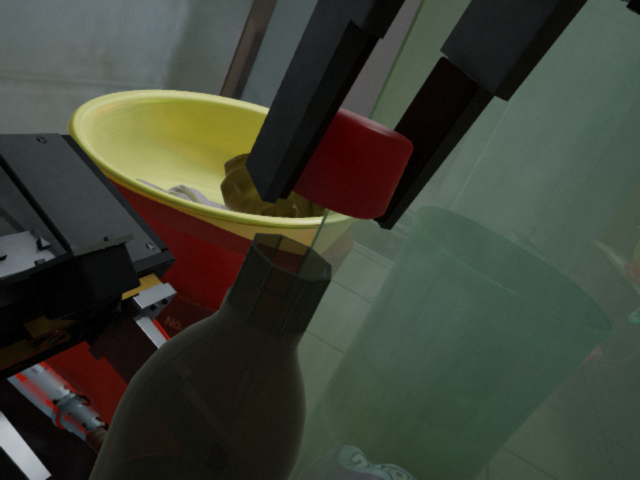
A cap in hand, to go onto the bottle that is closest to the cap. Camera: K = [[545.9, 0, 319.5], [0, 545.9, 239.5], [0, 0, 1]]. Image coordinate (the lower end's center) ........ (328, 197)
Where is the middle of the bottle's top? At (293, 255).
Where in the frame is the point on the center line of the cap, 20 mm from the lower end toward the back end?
(357, 128)
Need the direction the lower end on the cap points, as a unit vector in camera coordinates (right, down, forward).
[-0.37, 0.88, 0.28]
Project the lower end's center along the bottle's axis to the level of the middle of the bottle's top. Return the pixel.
(300, 256)
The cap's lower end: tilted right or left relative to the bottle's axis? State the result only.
Right
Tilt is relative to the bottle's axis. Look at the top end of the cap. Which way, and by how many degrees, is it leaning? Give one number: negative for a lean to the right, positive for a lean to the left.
+3°
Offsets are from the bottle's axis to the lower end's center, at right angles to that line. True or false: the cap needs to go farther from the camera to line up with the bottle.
False
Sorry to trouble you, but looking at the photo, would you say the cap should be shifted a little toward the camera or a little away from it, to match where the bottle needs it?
toward
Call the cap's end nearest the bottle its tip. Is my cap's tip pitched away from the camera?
No.
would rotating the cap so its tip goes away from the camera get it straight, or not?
yes
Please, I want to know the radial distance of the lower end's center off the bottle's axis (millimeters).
3 mm
